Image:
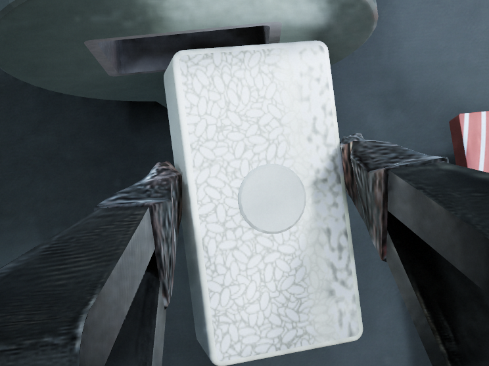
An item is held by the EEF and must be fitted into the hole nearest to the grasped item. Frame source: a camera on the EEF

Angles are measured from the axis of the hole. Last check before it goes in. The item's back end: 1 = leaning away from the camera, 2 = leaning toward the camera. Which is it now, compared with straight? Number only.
1
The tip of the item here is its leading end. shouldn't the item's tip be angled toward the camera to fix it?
no
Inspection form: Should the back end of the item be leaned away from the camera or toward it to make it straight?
The back end should be leaned 8° toward the camera.
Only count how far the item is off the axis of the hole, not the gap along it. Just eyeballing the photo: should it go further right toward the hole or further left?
It should go further left.
